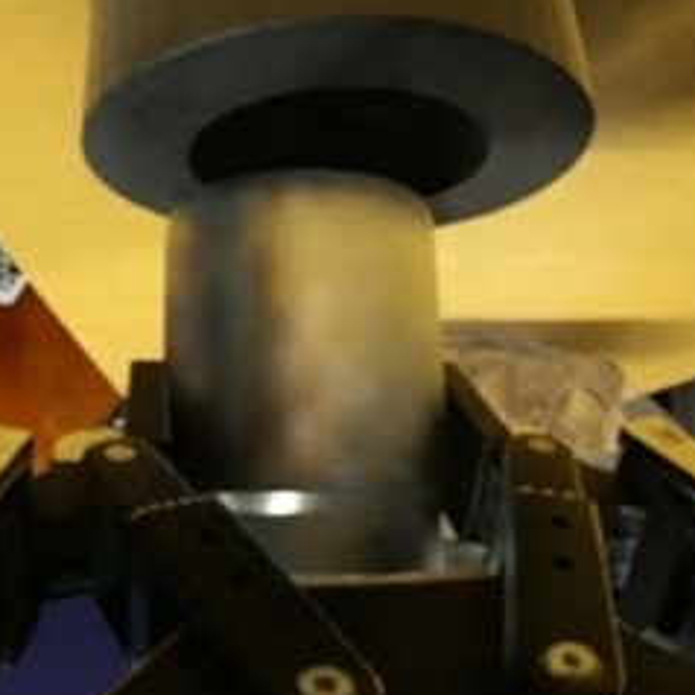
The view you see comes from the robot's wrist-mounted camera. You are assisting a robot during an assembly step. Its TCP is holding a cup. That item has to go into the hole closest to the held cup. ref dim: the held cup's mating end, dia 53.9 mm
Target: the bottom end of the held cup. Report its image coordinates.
[298, 203]

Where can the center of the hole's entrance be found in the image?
[339, 159]

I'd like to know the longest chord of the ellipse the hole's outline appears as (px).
304 px

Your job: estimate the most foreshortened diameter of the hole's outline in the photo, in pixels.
125 px

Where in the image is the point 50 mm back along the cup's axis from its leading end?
[304, 456]

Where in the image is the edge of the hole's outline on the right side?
[488, 156]

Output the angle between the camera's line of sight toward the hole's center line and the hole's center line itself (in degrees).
66°

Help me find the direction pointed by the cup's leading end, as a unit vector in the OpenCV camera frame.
[0.00, -0.99, 0.14]

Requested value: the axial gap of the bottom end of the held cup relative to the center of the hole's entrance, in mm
2 mm

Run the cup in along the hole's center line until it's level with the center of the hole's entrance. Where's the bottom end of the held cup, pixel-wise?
[298, 192]

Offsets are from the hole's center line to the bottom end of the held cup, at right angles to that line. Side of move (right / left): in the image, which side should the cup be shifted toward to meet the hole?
Right

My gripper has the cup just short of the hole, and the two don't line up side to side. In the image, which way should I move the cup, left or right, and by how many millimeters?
Right, 8 mm

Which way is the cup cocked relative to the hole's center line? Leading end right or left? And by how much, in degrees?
0°

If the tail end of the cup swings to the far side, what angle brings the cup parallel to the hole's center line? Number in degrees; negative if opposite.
-5

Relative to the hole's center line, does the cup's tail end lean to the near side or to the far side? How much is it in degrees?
far side, 5°

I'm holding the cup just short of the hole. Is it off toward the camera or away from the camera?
It's off away from the camera.

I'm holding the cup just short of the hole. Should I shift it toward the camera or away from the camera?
I should shift it toward the camera.
